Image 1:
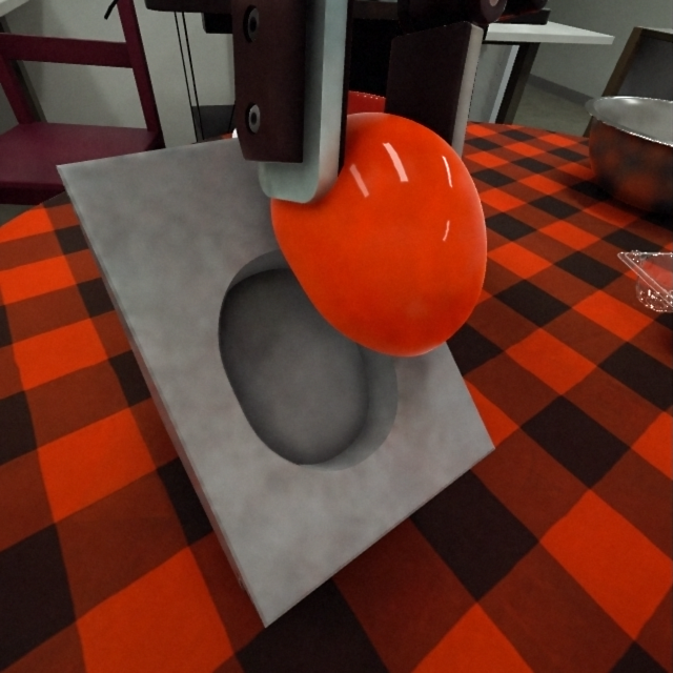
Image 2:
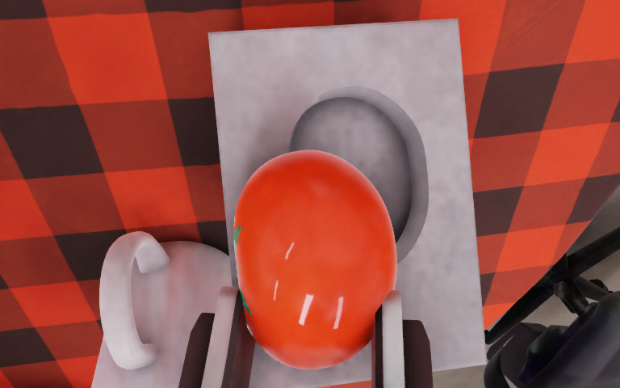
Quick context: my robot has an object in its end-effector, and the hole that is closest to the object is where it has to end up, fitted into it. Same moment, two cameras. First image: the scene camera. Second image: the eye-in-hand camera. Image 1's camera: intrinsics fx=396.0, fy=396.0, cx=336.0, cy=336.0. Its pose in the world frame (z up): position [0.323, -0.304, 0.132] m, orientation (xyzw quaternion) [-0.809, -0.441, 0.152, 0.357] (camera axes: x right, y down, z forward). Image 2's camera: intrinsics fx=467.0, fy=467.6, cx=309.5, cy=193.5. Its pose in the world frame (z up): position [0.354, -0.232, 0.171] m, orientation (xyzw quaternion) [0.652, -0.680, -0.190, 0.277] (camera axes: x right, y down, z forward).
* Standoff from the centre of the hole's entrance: 17 mm
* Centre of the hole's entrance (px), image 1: (314,356)
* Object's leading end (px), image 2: (313,255)
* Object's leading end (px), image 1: (366,248)
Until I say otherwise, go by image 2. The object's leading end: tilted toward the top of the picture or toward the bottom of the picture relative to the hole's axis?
Up
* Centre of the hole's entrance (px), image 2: (359,182)
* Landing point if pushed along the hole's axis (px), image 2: (307,247)
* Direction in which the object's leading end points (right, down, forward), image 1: [-0.37, 0.34, 0.86]
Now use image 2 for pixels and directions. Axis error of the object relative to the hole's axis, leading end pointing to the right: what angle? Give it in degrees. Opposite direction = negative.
2
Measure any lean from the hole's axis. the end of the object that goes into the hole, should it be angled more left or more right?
left
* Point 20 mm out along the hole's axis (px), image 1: (345,343)
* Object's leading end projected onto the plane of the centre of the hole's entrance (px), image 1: (339,271)
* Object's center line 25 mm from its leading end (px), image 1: (422,181)
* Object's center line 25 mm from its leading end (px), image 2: (322,286)
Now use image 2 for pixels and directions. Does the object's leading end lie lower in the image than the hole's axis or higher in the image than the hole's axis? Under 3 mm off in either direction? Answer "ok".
Lower
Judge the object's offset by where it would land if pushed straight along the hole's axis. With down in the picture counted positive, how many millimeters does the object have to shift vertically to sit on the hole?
-21 mm
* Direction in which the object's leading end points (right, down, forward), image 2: [-0.07, -0.16, 0.98]
